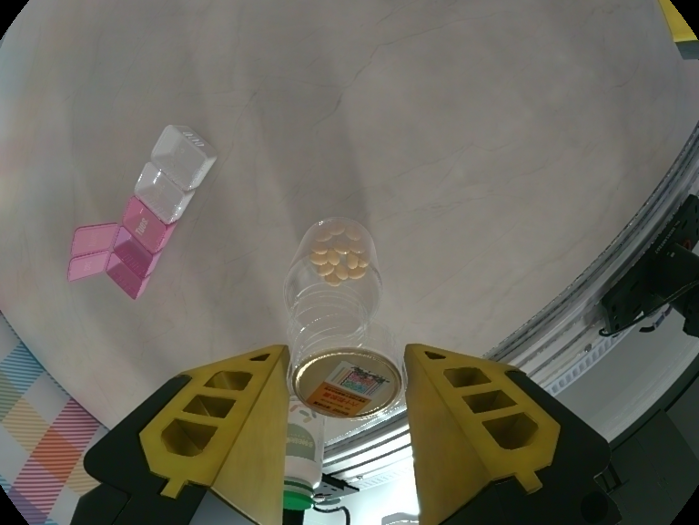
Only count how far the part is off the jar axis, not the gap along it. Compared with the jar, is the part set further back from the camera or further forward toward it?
Further forward
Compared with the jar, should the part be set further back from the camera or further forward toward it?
Further back
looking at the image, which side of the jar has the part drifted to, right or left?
right
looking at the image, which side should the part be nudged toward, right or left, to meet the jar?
left
